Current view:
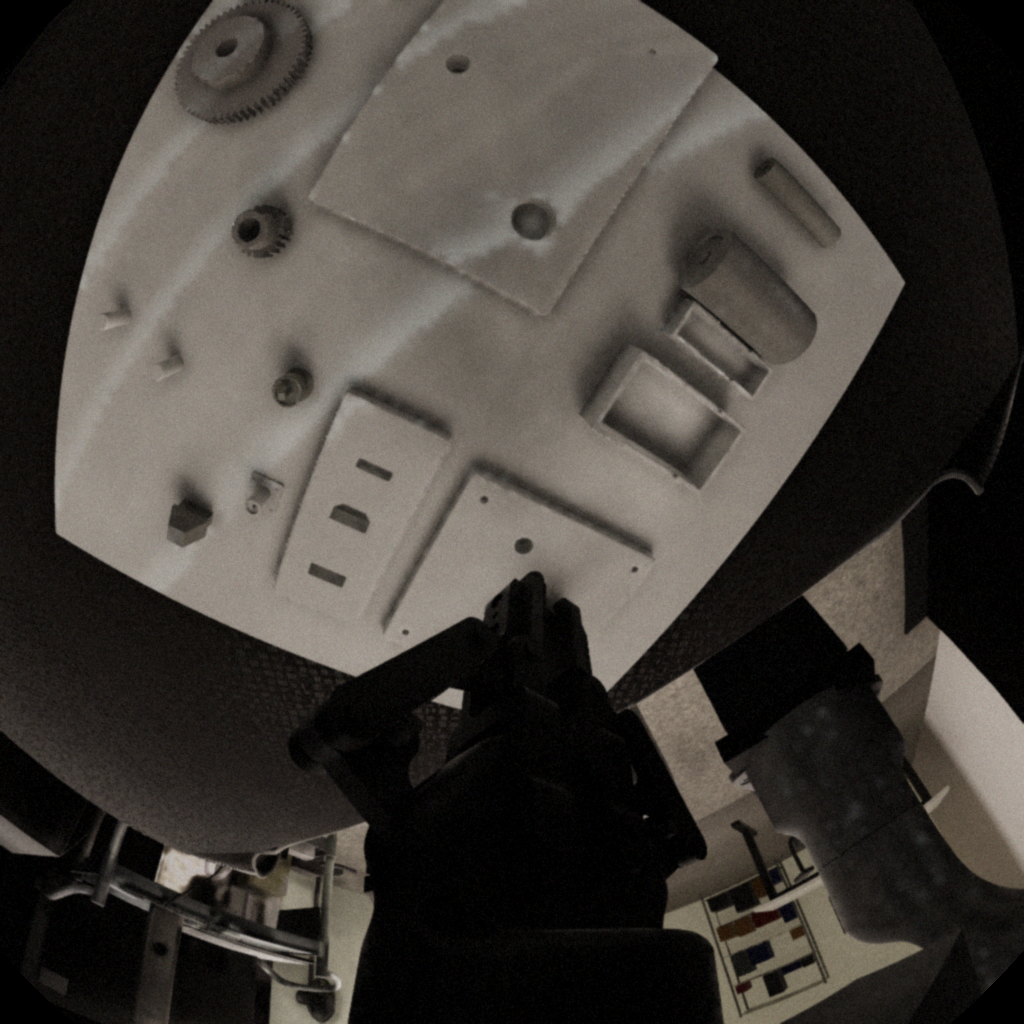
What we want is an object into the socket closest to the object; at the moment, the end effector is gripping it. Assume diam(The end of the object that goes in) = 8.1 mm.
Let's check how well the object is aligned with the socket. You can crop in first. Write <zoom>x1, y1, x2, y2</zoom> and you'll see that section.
<zoom>460, 500, 560, 600</zoom>
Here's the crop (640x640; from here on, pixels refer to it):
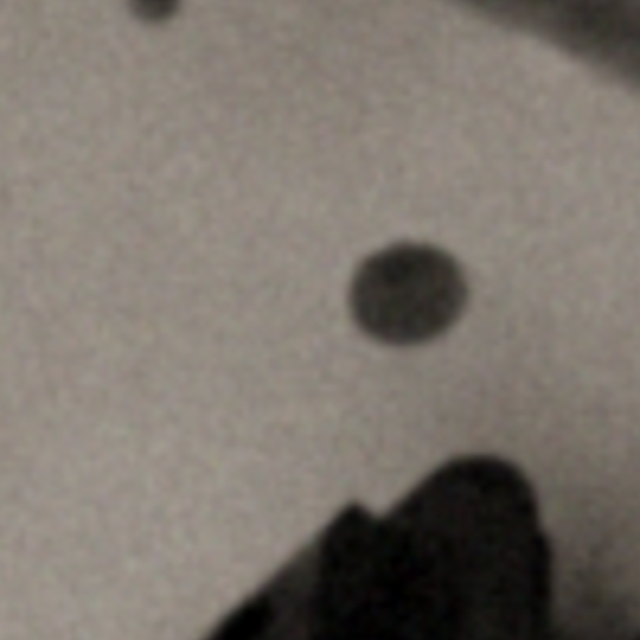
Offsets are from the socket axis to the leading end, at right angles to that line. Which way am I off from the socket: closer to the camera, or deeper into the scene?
Closer to the camera.
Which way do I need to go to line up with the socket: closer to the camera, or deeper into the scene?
Deeper into the scene.
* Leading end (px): [474, 504]
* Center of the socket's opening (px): [408, 295]
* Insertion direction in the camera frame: [-0.11, -0.48, 0.87]
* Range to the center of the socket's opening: 22.5 cm
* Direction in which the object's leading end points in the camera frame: [0.00, -0.41, 0.91]
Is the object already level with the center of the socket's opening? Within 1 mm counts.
No
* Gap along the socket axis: 30 mm
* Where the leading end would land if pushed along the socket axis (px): [414, 267]
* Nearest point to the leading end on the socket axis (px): [467, 533]
